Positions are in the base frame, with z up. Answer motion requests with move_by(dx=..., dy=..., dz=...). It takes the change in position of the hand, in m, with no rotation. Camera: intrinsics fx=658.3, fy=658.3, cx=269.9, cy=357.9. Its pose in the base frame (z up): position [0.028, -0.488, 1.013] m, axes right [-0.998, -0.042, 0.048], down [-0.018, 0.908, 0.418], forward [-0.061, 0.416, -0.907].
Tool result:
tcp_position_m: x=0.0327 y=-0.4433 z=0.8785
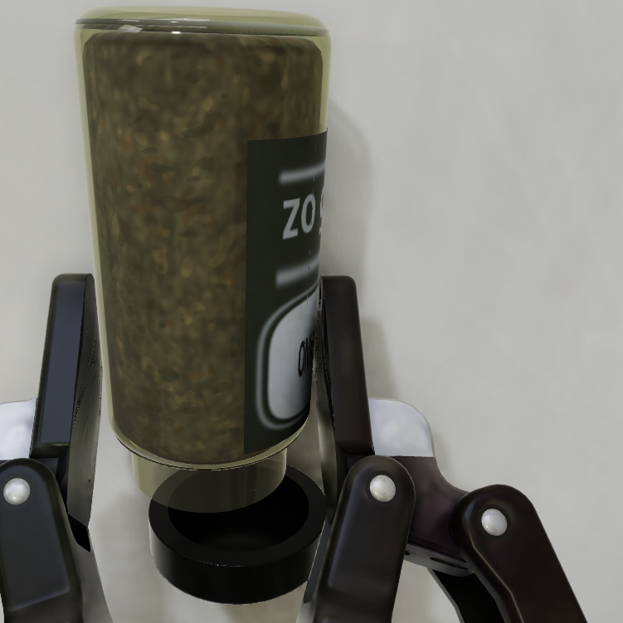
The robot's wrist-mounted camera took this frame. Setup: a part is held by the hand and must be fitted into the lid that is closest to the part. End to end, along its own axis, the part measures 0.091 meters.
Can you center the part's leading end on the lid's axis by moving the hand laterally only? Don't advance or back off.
move_by(dx=-0.0066, dy=-0.0001, dz=-0.0073)

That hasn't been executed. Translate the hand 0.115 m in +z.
move_by(dx=0.0000, dy=0.0000, dz=0.1150)
